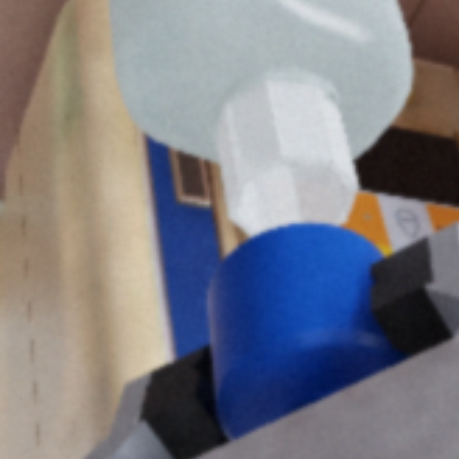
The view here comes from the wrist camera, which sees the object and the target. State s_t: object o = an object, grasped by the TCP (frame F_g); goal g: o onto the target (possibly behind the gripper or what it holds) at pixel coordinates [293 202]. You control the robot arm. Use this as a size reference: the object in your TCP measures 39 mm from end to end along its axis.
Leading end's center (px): [301, 292]
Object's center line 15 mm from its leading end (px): [312, 361]
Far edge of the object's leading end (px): [314, 357]
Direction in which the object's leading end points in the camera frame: [-0.14, -0.66, 0.74]
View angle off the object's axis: 42.6°
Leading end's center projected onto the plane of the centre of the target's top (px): [273, 154]
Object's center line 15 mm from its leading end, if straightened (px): [316, 372]

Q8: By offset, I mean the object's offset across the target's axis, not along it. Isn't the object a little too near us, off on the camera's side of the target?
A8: Yes

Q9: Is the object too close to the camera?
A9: Yes.

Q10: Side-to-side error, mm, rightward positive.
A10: -1.7 mm

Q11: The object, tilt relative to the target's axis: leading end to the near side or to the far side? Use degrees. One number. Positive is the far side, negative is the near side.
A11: 9.7
